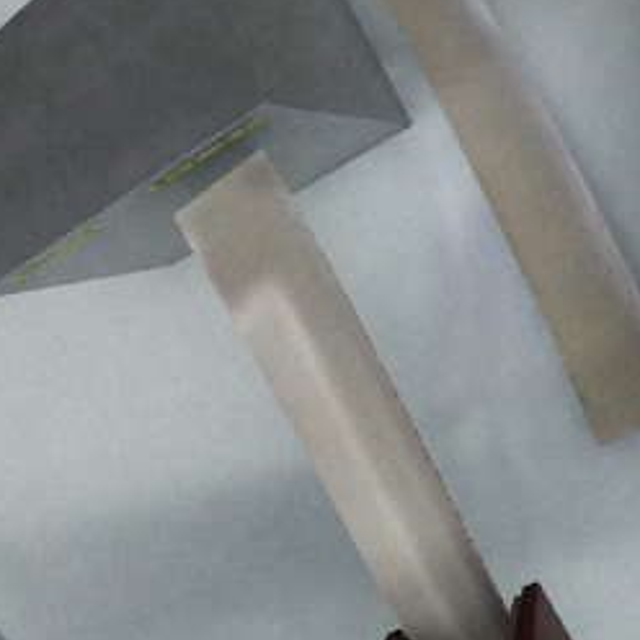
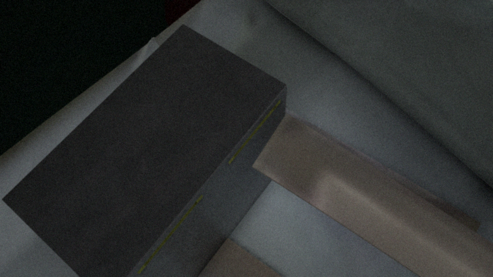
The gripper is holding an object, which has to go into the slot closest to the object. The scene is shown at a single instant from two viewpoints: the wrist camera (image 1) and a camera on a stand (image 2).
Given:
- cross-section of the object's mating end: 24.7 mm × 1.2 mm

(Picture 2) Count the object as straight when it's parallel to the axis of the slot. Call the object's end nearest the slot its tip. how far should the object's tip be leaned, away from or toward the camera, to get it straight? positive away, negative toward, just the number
+5°
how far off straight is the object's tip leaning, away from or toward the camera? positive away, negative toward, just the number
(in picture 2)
-5°
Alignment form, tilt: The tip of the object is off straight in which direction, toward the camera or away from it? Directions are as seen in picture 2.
The tip is off straight by 5° toward the camera.
